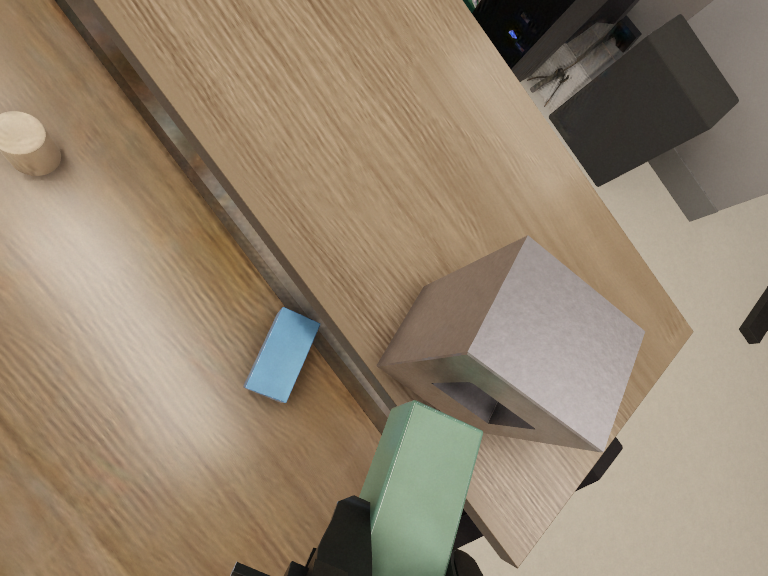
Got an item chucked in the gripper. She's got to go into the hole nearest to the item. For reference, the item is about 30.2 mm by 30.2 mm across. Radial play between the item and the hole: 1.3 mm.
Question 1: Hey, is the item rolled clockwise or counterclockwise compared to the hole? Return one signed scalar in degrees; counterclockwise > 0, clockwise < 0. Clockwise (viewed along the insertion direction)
+8.2

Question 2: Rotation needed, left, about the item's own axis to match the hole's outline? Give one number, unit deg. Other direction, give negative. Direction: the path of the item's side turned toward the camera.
-8.2

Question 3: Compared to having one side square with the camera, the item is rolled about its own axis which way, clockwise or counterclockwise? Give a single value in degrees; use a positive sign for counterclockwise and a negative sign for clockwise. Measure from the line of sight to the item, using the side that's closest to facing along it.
-18.5

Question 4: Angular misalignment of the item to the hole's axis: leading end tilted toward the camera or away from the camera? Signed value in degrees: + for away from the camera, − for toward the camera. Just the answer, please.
+1.3

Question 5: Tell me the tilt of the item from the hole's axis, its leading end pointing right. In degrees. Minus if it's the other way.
-9.5

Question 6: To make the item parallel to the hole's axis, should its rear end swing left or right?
left

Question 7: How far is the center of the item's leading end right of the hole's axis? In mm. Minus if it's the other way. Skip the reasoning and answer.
-13.3

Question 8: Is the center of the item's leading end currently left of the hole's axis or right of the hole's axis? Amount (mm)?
left, 13.3 mm

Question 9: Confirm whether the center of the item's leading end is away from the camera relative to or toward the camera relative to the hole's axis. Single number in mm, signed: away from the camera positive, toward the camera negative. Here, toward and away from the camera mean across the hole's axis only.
+2.2

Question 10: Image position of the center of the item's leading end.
[435, 418]

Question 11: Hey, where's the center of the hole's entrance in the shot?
[480, 404]

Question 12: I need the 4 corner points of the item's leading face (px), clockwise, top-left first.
[391, 407], [414, 398], [485, 430], [453, 434]

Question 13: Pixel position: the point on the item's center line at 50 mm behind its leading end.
[392, 552]

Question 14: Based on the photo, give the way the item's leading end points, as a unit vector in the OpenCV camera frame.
[0.35, -0.83, 0.43]

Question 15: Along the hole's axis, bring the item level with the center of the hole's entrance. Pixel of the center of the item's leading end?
[449, 389]

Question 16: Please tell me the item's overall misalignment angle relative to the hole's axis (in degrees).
9.5 deg

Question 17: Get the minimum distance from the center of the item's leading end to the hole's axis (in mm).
13.5 mm
